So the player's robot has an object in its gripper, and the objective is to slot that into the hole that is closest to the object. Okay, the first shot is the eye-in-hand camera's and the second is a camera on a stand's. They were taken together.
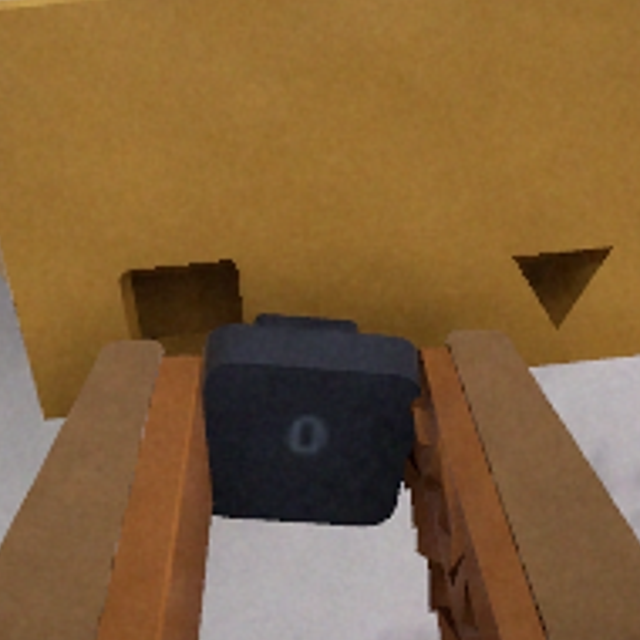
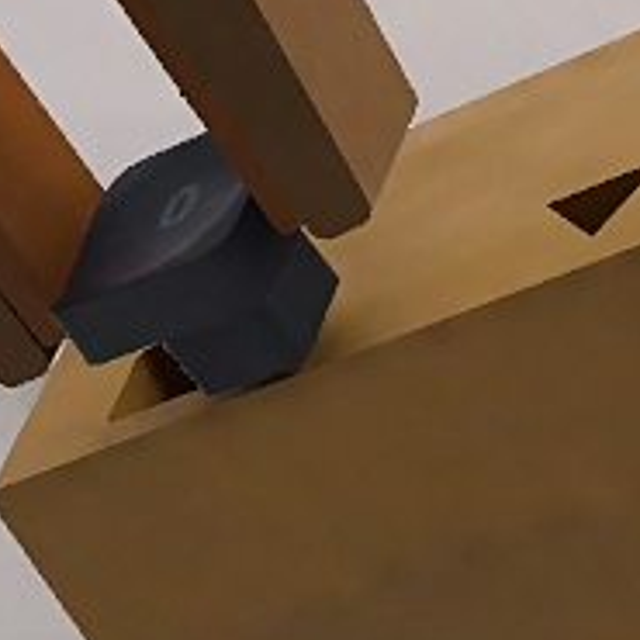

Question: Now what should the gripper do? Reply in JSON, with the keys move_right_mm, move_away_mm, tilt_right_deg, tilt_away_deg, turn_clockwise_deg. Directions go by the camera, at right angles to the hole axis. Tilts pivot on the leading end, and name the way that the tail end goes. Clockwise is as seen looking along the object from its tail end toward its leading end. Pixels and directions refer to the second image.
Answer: {"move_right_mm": -6.2, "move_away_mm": 8.0, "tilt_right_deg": 7, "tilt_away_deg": 4, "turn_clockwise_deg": -10}
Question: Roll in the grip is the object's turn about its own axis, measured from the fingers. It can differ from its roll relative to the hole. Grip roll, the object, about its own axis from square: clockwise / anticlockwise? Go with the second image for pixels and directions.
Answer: Clockwise
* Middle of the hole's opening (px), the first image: (185, 319)
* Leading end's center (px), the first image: (301, 360)
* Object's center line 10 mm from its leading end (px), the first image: (304, 437)
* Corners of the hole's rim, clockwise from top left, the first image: (117, 271), (236, 259), (248, 363), (136, 376)
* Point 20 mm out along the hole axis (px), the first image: (179, 455)
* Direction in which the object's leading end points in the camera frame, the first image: [0.00, -0.62, 0.79]
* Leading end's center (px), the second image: (272, 336)
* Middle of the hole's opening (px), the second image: (180, 365)
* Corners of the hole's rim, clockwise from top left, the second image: (139, 351), (254, 305), (223, 379), (104, 425)
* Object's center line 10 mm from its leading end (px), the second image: (181, 224)
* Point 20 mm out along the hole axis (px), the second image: (24, 119)
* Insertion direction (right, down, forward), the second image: [0.51, 0.74, 0.44]
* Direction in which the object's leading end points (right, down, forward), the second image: [0.59, 0.64, 0.49]
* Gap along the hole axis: 1.3 mm
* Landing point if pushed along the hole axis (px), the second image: (282, 353)
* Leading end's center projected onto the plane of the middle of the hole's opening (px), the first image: (299, 352)
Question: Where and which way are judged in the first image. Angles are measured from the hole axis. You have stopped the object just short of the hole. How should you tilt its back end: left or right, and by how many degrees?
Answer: Right, 4.2°
